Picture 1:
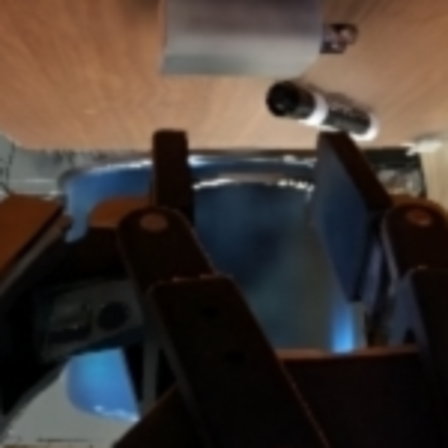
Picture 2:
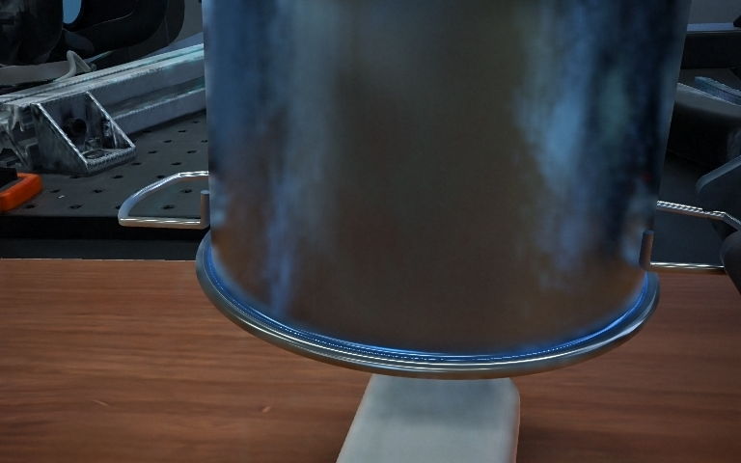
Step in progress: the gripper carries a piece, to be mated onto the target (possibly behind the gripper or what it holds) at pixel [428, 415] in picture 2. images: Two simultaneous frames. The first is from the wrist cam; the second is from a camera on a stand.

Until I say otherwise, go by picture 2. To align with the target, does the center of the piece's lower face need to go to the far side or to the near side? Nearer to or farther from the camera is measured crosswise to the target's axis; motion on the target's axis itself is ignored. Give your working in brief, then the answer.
Picture 2: leading end at (423, 262), target at (428, 415)
Picture 1: leading end at (215, 179), target at (235, 68)
Let g be the gap along the axis, d the offset away from picture 2's camera, and s the offset to the right in picture 2
s ≈ 0.1 mm
In picture 2 it looks 32.8 mm out along the axis: 0.83 g + 0.56 d = 32.8
In picture 1 it looks -6.8 mm across the axis (right is positive): -1.0 d - 0.01 s = -6.8
Solving: g = 34.9 mm, d = 6.8 mm
=> near side

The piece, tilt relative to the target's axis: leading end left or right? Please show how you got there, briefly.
Leading end at (423, 262)
50 mm back along its center line: (438, 30)
If it were straight, that would be at (416, 30)
The difference has a component of 21.3 px right
At about 5.09 px/mm, that's 21.3 / 5.09 = 4.2 mm
Its tail end leans asin(4.2 / 50) = 5° that way, so its leading end points left
=> left

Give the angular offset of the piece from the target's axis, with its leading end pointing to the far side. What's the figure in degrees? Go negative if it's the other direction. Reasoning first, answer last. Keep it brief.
Leading end at (423, 262)
50 mm back along its center line: (438, 30)
If it were straight, that would be at (416, 30)
The difference has a component of 0.6 px to the near side
At about 0.78 px/mm, that's 0.6 / 0.78 = 0.8 mm
Its tail end leans asin(0.8 / 50) = 1° that way, so its leading end points to the far side
=> 1
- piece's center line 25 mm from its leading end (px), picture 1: (216, 261)
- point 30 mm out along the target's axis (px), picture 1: (237, 163)
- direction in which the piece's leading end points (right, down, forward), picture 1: [0.00, -0.96, 0.28]
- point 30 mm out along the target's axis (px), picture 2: (424, 295)
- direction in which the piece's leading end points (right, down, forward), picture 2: [-0.03, 0.92, 0.39]
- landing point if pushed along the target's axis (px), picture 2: (428, 398)
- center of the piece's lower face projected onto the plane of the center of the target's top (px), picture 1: (213, 68)
